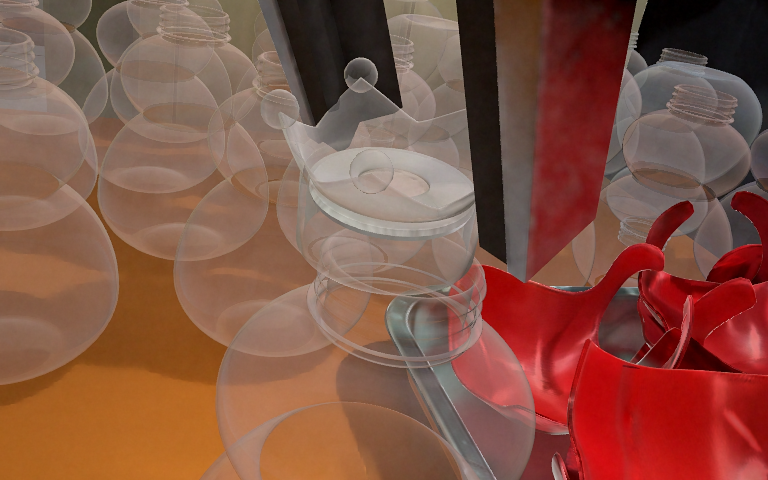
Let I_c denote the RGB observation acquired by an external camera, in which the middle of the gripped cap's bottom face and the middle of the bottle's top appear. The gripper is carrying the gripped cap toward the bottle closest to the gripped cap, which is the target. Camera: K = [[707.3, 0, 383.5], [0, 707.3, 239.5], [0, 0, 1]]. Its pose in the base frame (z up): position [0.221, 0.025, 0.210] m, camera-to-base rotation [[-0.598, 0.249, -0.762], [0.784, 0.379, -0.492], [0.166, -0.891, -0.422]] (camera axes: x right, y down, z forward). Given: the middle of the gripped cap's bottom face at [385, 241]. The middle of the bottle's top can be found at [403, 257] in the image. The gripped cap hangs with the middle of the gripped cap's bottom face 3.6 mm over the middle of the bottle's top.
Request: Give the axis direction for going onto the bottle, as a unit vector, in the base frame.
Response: [0.00, 0.00, -1.00]
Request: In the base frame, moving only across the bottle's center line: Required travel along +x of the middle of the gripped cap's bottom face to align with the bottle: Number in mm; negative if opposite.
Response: -3.4
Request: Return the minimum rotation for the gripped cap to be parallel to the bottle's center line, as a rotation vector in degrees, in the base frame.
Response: [3, -8, 0]
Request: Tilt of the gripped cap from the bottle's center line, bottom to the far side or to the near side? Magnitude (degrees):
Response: far side, 8 degrees
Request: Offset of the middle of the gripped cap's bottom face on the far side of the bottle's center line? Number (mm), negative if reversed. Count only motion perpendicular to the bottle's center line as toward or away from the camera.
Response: -1.2
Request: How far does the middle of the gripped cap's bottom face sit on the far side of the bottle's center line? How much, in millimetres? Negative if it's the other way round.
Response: -1.2
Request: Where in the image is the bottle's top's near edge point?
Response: [396, 298]
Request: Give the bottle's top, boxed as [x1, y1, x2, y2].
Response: [320, 221, 485, 301]
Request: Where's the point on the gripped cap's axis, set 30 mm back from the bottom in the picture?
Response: [404, 112]
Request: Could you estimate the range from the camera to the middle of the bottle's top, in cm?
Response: 15.6 cm
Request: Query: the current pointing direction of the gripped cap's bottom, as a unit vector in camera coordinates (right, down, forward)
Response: [-0.12, 0.83, 0.54]
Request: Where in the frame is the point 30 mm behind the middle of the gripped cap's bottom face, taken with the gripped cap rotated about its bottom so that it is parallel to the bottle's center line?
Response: [410, 107]
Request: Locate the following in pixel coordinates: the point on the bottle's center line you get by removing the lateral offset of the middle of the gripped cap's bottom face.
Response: [406, 243]
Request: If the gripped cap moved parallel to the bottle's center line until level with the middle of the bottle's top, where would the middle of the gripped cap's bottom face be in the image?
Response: [382, 256]
